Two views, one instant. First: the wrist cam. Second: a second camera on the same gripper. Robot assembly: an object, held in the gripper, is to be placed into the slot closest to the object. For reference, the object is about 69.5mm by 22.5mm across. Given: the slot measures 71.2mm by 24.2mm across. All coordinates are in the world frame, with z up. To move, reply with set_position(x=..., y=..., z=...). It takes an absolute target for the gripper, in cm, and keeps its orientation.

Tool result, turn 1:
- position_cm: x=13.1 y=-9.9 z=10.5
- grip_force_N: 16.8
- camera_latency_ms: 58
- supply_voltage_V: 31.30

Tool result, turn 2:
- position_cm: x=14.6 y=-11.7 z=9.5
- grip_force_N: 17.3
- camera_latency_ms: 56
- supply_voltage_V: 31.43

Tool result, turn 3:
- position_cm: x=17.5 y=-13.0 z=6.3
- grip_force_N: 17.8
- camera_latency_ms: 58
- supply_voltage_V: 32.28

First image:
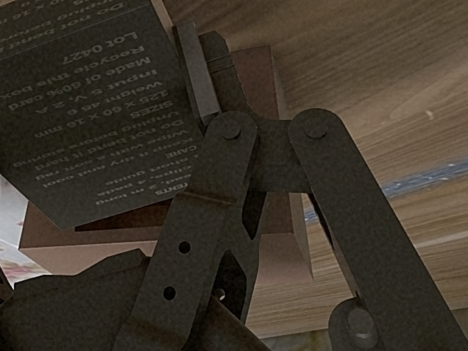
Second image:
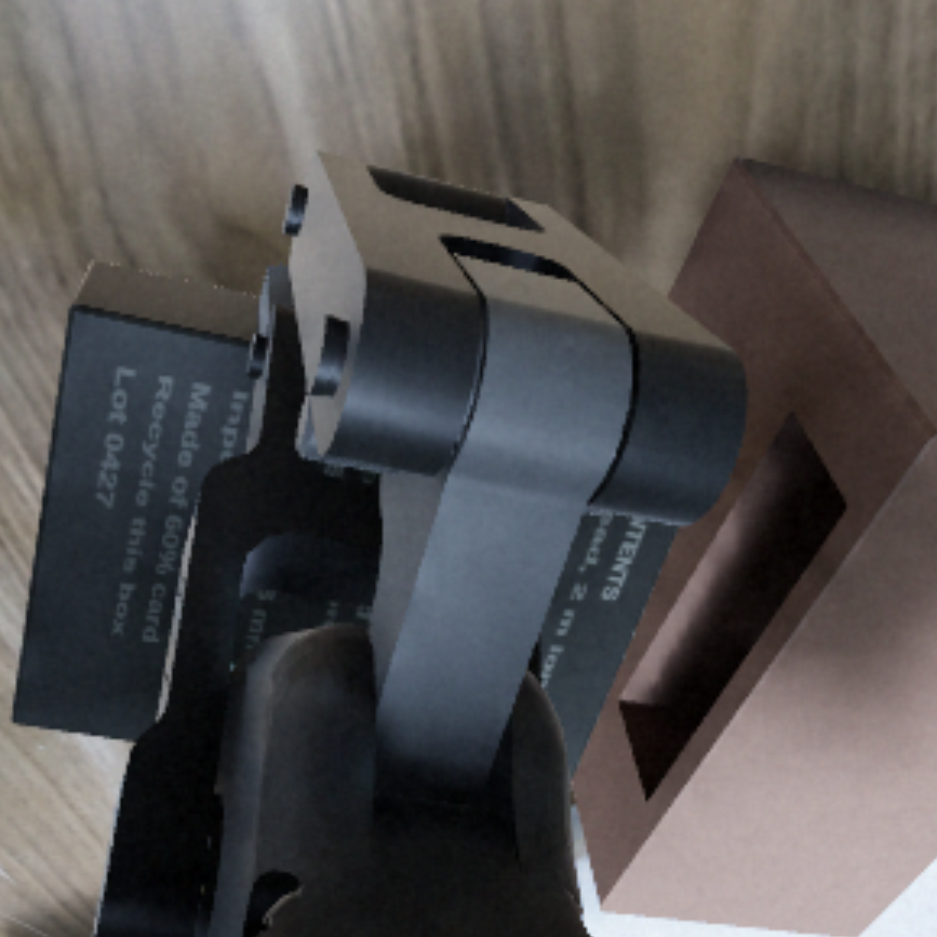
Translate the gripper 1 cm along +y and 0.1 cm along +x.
set_position(x=17.6, y=-12.0, z=6.3)
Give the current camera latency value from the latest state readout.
58 ms
